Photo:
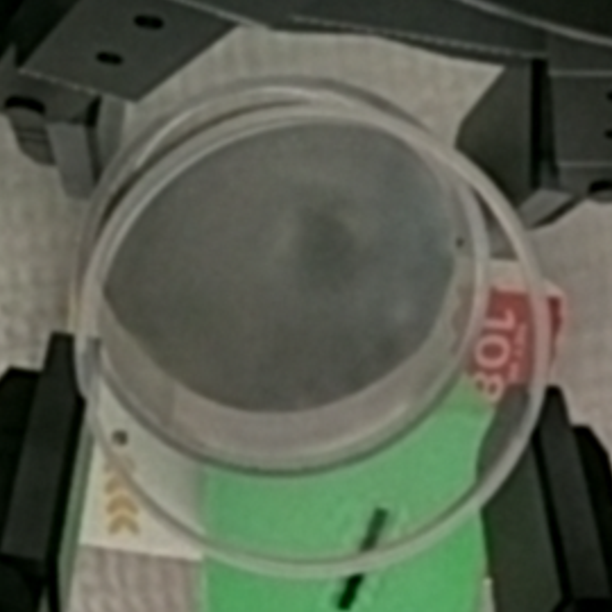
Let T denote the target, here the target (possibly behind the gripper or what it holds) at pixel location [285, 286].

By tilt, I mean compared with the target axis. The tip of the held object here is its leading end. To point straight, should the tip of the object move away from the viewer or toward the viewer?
toward
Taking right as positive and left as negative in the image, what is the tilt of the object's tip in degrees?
-5°
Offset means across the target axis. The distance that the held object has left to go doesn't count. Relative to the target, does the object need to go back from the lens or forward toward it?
Forward toward the lens, 6.6 mm.
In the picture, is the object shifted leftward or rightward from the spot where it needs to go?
It's shifted rightward.
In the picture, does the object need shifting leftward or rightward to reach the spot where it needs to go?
It needs shifting leftward.
